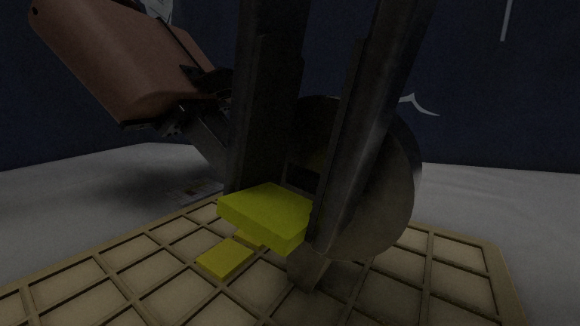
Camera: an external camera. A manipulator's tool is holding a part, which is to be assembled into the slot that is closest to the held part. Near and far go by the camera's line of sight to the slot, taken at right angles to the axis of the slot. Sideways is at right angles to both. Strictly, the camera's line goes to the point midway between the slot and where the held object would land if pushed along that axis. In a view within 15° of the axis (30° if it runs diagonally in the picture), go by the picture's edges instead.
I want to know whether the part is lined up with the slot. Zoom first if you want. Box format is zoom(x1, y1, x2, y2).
zoom(190, 130, 360, 300)
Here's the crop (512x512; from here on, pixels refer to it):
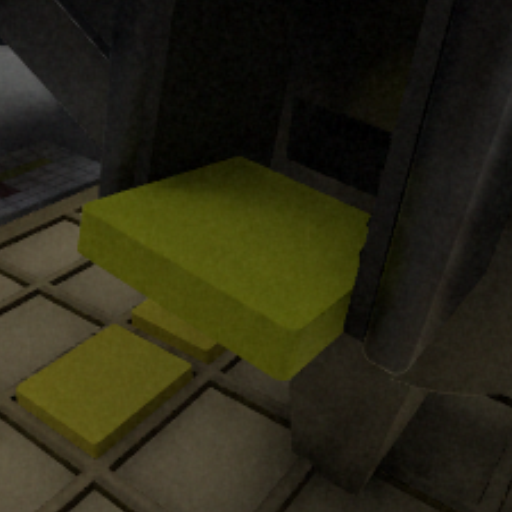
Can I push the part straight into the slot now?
No. Tilt the part's rear end 4 degrees down in the image and 8 degrees farther from the camera, pivoting on its leading end. Then slide it straight in.
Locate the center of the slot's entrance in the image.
[378, 163]
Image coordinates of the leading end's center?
[317, 210]
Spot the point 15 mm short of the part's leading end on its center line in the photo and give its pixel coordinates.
[241, 250]
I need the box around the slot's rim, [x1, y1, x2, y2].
[286, 96, 493, 240]
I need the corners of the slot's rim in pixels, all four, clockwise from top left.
[293, 96], [493, 170], [474, 240], [286, 158]
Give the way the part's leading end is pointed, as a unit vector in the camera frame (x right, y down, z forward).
[0.53, -0.11, 0.84]
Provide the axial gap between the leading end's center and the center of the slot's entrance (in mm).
15.8
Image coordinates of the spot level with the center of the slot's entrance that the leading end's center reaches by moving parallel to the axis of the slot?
[380, 166]
